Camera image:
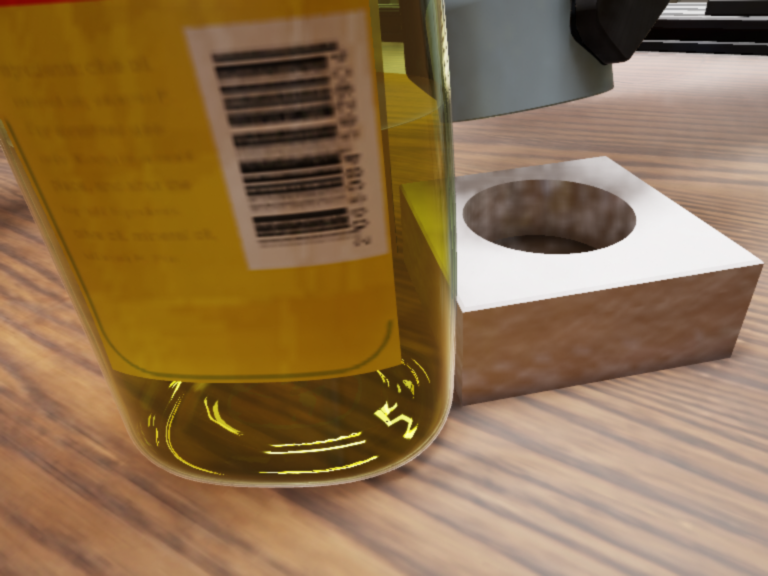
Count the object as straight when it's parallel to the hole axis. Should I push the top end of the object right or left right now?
Right
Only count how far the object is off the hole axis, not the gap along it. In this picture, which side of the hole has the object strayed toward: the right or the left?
It has strayed toward the left.
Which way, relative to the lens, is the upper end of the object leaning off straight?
Away from the lens
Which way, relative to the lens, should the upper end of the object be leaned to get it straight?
Toward the lens
